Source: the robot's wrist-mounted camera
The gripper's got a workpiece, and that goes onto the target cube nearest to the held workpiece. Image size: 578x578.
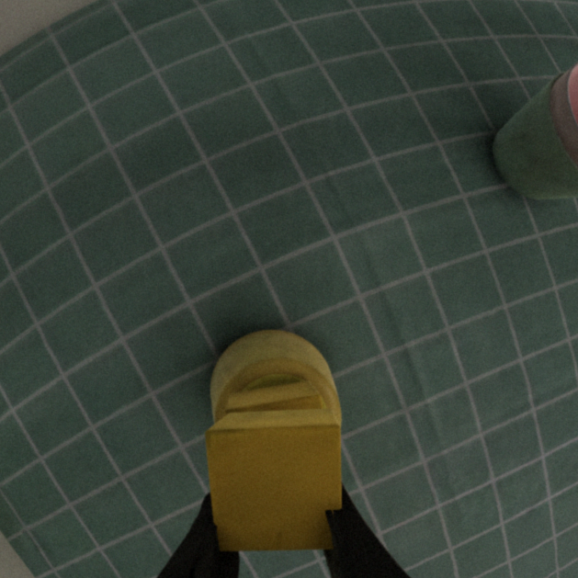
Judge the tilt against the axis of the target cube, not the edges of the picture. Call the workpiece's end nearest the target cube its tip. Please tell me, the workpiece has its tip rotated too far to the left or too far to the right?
Too far to the right.
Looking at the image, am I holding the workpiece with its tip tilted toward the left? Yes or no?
No
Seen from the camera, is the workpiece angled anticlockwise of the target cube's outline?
No
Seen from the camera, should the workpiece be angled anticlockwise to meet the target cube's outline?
Yes
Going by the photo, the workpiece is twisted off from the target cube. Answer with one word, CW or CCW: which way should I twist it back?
CCW
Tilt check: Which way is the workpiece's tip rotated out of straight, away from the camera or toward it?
The tip is rotated 6° away from the camera.
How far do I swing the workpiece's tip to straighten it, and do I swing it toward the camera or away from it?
6°, toward the camera
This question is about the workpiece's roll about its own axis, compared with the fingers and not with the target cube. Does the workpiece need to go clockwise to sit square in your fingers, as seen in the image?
No
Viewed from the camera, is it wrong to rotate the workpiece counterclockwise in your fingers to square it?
No
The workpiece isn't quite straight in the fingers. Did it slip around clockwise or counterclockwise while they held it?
It slipped around clockwise, 5 degrees.
